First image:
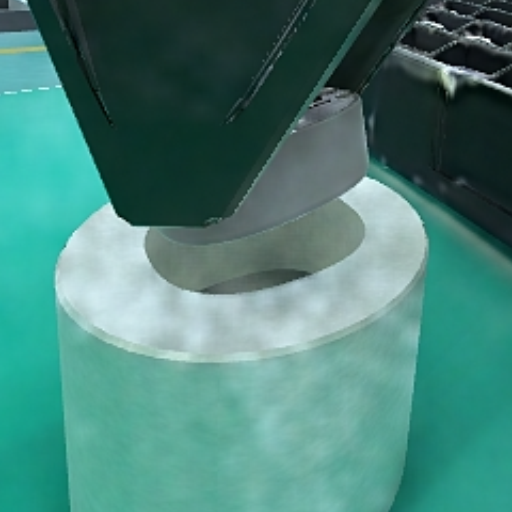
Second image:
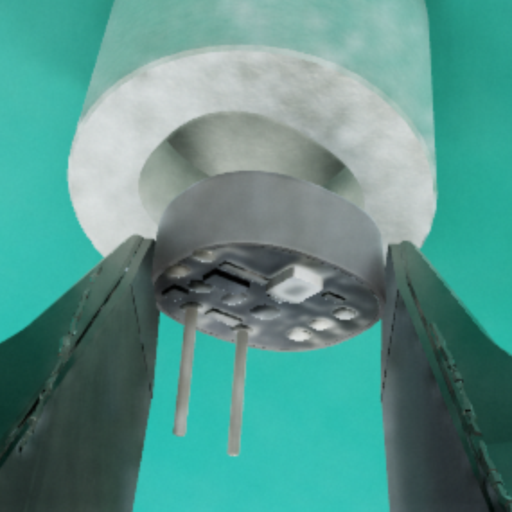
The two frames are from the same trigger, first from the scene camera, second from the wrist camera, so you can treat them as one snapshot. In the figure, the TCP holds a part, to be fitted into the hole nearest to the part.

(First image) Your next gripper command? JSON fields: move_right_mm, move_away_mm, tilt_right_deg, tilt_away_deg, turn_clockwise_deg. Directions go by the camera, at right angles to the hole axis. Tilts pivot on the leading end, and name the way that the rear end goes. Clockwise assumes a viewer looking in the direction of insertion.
{"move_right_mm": -0.8, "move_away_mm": 3.9, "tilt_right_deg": 14, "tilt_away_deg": -7, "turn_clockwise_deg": 0}
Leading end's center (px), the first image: [268, 194]
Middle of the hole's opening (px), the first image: [260, 229]
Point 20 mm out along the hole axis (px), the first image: [265, 93]
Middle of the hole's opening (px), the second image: [251, 198]
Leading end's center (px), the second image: [271, 225]
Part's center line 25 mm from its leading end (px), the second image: [258, 420]
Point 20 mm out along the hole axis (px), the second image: [237, 315]
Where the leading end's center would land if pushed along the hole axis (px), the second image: [275, 184]
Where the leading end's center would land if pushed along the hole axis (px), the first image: [266, 245]
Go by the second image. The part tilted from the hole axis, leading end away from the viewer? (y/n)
No
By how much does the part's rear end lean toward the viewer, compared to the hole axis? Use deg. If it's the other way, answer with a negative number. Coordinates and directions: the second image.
-16
